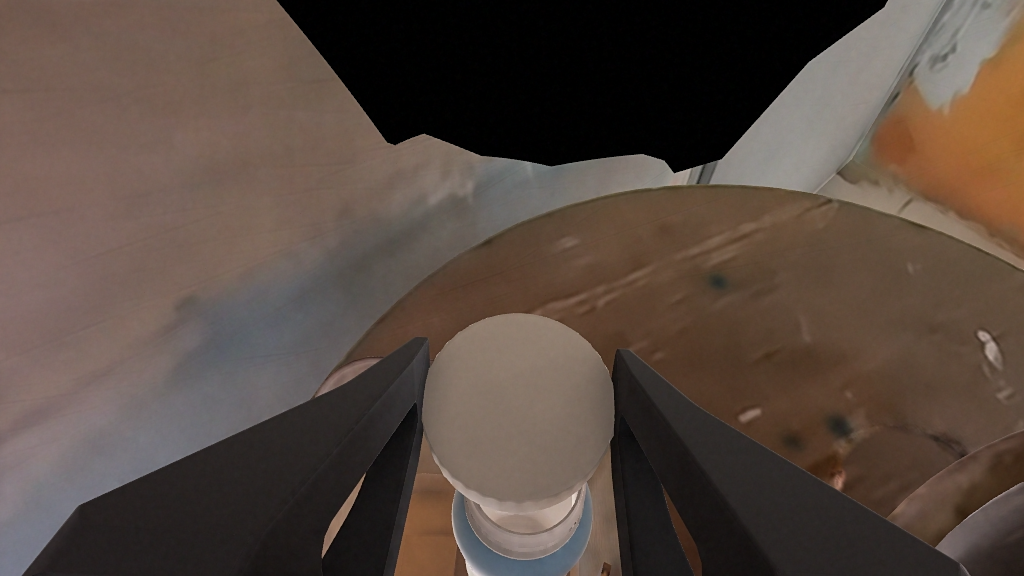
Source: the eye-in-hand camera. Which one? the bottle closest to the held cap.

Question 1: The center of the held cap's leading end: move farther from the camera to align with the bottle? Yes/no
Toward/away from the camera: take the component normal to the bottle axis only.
Yes

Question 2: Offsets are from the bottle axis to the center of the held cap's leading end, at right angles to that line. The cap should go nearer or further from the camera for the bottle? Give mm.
Further, 2.2 mm.

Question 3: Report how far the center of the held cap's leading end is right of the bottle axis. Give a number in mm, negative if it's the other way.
-3.5

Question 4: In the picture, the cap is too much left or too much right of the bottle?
Too much left

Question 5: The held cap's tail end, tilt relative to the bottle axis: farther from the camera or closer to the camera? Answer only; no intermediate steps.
Closer

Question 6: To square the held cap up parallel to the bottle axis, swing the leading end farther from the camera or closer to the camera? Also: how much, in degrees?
Closer, 6°
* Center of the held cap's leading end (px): [517, 418]
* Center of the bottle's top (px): [526, 476]
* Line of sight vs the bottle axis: 17°
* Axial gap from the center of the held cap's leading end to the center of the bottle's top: 48.2 mm
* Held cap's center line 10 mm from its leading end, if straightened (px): [518, 400]
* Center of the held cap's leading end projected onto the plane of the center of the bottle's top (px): [513, 482]
